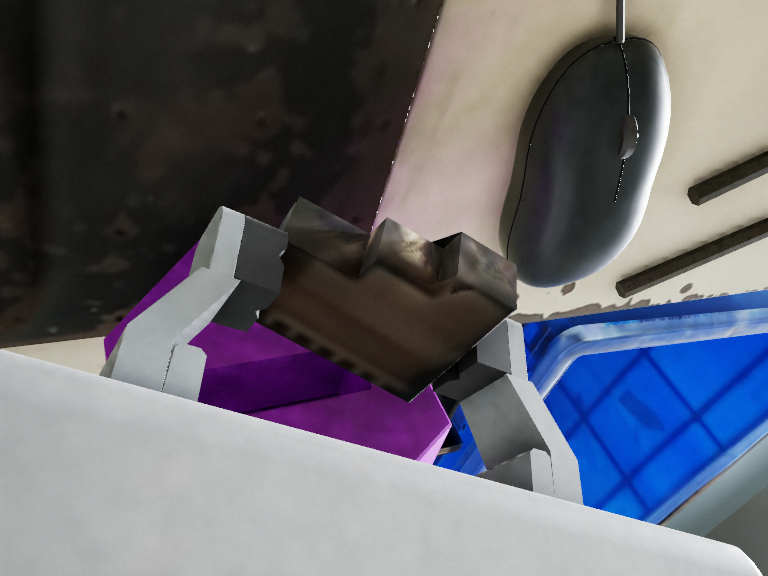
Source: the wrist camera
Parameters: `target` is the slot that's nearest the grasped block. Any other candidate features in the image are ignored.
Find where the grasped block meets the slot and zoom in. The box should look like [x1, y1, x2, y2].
[130, 140, 560, 570]
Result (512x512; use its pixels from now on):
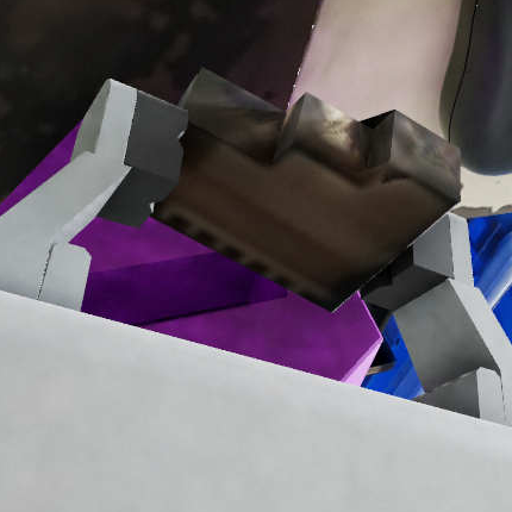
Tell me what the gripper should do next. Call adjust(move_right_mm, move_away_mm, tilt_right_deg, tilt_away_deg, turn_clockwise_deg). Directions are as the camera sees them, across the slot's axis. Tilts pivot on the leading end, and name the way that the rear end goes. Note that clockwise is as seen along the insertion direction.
adjust(-10.4, 6.3, -19, 0, -32)
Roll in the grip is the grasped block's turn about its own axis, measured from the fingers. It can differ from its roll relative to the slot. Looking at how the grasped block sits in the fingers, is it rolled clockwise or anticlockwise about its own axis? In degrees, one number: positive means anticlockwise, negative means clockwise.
-13
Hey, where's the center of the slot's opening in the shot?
(179, 287)
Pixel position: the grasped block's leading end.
(239, 234)
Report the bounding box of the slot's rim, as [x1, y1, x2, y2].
[62, 243, 289, 338]
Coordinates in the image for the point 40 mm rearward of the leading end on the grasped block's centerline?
(345, 108)
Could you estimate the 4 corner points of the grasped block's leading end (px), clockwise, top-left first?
(145, 153), (340, 260), (332, 315), (121, 205)
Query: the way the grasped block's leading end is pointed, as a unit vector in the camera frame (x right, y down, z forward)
[-0.52, 0.60, 0.61]
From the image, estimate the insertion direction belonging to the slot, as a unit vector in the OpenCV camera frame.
[-0.22, 0.71, 0.68]
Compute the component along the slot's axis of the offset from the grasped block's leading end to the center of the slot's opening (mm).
29 mm
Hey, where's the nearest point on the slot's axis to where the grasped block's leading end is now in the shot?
(194, 202)
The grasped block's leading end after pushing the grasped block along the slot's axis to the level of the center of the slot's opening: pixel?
(218, 317)
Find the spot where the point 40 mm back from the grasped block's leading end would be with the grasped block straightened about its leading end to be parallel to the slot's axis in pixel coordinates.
(276, 83)
